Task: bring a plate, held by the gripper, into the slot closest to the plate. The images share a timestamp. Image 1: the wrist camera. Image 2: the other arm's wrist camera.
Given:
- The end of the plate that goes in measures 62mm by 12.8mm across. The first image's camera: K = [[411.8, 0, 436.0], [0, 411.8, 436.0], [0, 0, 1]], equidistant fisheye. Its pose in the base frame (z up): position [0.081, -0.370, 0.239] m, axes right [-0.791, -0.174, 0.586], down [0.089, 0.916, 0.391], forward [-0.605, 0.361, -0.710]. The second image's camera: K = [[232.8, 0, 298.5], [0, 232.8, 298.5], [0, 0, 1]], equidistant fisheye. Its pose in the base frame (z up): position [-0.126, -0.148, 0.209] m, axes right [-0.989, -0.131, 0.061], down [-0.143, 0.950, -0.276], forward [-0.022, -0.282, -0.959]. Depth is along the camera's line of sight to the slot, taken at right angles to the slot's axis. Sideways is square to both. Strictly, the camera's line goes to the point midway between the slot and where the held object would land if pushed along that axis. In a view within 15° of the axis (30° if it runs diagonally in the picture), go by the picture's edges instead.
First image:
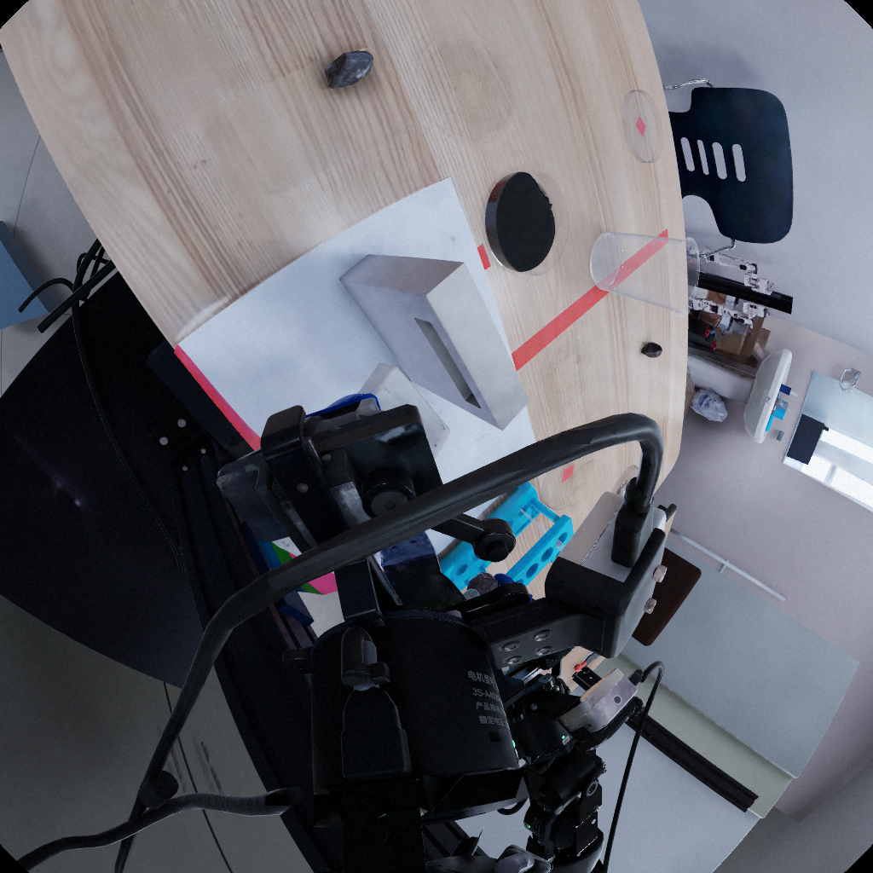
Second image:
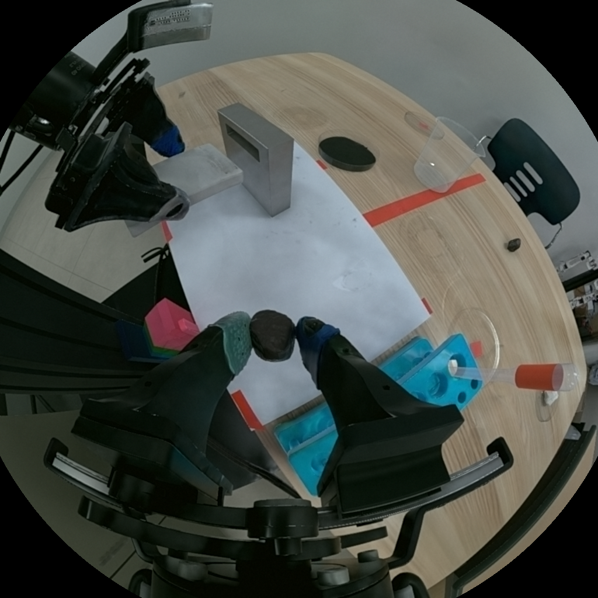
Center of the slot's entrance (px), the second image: x=241, y=141
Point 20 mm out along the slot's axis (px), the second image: x=222, y=149
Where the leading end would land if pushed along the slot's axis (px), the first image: x=446, y=371
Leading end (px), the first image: x=419, y=397
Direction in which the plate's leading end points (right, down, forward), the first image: [0.51, -0.82, 0.27]
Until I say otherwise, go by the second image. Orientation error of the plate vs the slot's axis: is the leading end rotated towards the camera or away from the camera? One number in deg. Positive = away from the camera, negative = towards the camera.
10.9
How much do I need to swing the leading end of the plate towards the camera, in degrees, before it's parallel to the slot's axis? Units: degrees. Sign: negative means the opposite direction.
10.9
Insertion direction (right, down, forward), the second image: [0.79, -0.57, 0.21]
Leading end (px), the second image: x=226, y=160
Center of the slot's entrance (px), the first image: x=450, y=366
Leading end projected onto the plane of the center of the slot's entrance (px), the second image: x=246, y=151
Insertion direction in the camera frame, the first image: [0.68, -0.71, 0.17]
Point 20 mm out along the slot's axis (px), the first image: x=423, y=392
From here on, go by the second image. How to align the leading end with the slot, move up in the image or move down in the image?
Up
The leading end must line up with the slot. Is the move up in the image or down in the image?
Up
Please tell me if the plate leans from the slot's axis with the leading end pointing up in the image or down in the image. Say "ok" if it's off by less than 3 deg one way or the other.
Down
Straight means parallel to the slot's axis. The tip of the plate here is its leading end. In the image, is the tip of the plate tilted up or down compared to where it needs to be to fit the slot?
down
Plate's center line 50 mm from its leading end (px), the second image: x=175, y=181
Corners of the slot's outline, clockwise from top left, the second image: x=225, y=122, x=258, y=149, x=260, y=163, x=227, y=134
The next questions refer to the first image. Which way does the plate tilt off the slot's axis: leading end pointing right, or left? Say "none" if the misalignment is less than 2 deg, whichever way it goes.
Left
